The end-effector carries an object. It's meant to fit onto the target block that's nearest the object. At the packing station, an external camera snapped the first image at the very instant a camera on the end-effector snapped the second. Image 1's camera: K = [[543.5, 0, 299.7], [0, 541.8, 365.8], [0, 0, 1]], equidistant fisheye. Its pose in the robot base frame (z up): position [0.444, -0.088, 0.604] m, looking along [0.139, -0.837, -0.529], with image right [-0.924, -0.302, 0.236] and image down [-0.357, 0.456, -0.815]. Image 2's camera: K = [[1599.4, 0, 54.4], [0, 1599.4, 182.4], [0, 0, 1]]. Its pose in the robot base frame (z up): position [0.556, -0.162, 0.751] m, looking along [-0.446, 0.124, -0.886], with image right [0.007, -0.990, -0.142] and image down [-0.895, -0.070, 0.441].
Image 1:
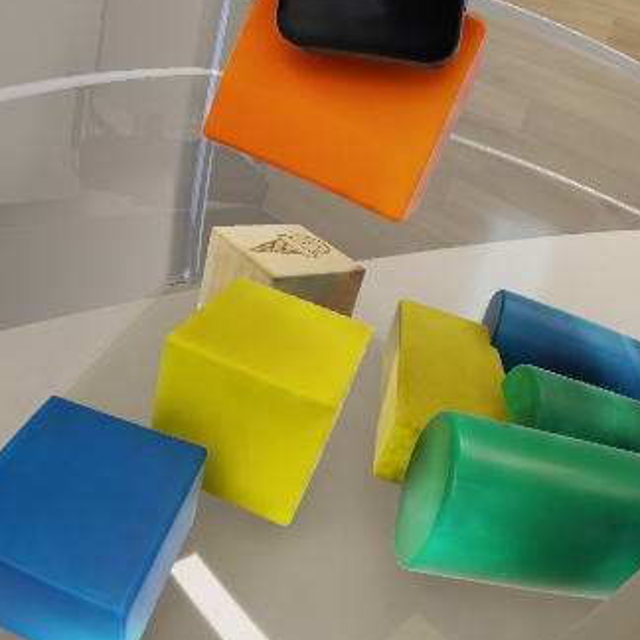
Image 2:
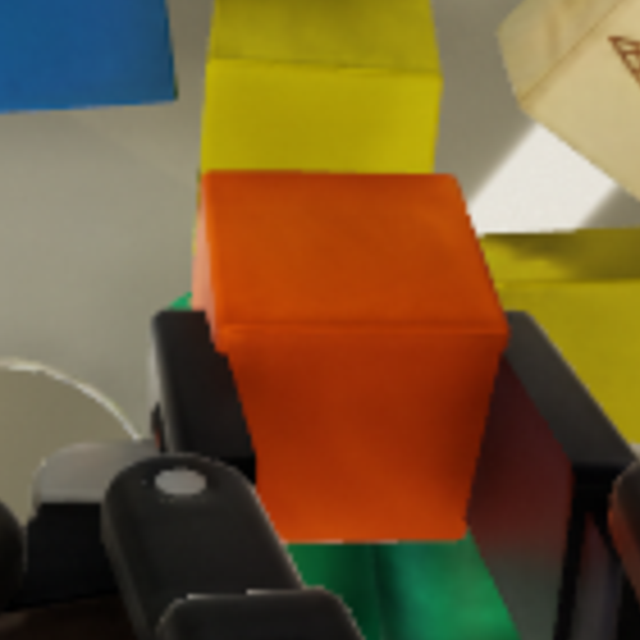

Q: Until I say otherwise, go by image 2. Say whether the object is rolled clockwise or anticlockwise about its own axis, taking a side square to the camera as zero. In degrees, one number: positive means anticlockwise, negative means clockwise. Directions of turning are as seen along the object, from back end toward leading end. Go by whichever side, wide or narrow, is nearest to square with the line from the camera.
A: -17
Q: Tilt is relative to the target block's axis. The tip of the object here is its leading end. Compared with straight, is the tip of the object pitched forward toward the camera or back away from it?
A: The tip is pitched forward toward the camera.
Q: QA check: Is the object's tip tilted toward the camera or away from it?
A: The tip is tilted 8° toward the camera.
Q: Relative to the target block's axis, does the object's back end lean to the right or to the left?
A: right
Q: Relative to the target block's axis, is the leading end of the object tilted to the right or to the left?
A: left
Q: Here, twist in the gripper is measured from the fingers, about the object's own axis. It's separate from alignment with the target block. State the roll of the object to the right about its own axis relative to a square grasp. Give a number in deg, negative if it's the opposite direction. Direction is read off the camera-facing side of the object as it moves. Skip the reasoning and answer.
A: 0
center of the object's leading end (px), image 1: x=319, y=177
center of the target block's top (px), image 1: x=280, y=328
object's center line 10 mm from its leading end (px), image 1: x=346, y=120
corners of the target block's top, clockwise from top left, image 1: x=162, y=334, x=239, y=274, x=376, y=323, x=338, y=404
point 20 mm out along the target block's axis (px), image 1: x=308, y=222
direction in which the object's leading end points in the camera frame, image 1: [-0.40, 0.83, 0.40]
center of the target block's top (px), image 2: x=315, y=172
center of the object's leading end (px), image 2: x=315, y=275
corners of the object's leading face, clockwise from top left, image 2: x=200, y=165, x=458, y=167, x=419, y=374, x=183, y=374
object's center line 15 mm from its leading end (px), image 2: x=336, y=358
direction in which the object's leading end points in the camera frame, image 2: [-0.02, -0.56, 0.83]
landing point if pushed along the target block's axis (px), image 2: x=314, y=171
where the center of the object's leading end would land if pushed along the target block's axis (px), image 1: x=280, y=328
